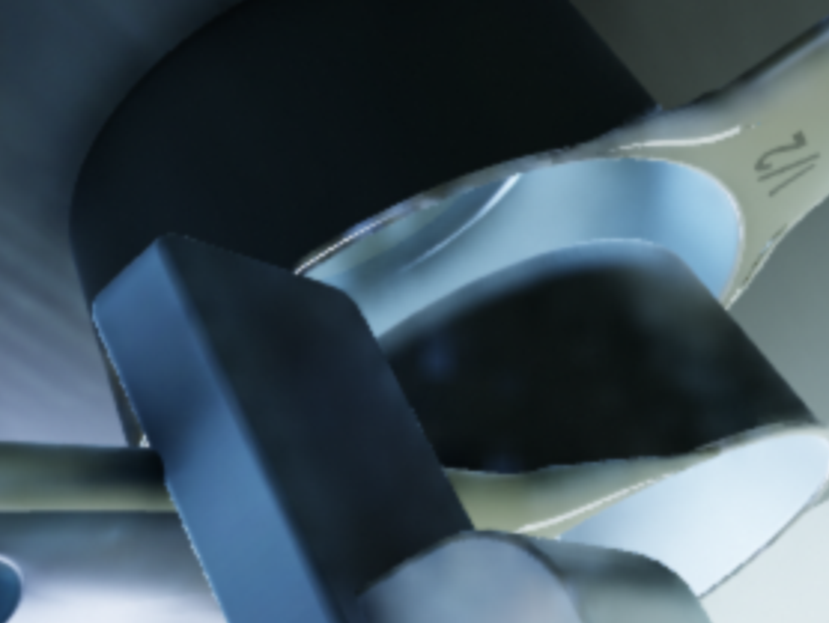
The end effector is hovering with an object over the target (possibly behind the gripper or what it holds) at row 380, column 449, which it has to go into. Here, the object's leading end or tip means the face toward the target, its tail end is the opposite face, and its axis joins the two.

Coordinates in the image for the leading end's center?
(458, 398)
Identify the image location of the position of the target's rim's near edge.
(371, 235)
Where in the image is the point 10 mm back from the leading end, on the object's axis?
(506, 475)
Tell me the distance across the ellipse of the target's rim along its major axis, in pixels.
647
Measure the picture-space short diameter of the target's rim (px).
278
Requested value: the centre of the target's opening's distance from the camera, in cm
18.8 cm
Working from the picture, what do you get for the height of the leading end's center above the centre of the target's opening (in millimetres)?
4.8
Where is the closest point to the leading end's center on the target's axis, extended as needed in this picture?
(468, 416)
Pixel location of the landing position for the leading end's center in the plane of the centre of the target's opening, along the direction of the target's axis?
(439, 361)
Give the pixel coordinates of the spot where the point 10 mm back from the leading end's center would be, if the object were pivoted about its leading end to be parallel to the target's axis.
(500, 476)
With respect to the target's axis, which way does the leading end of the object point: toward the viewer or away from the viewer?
Toward
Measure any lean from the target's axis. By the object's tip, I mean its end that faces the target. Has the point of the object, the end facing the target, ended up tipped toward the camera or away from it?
Toward the camera
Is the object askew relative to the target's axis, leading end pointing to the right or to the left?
Left
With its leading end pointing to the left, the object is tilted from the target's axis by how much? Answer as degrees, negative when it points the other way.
3.5
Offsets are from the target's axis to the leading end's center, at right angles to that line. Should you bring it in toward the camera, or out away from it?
Out away from it
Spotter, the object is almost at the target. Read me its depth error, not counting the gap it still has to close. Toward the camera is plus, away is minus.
+5.4 mm
